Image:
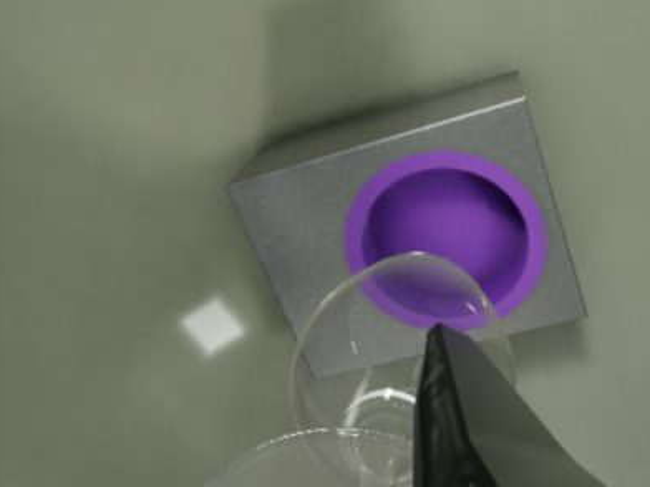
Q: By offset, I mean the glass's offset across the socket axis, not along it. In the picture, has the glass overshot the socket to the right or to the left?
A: It has overshot to the left.

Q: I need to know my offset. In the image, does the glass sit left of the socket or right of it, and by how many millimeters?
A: Left of it, 5.7 mm

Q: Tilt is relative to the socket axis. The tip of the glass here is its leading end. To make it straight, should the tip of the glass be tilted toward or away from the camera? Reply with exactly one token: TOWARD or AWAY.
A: TOWARD

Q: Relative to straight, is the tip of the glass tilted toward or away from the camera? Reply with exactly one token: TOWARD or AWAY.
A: AWAY

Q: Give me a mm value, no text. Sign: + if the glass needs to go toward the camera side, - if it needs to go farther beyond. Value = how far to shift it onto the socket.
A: 23.8

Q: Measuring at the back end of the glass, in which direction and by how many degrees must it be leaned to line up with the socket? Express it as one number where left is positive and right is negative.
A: -1.6°

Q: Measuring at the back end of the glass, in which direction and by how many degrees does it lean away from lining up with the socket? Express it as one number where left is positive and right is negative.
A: +1.6°
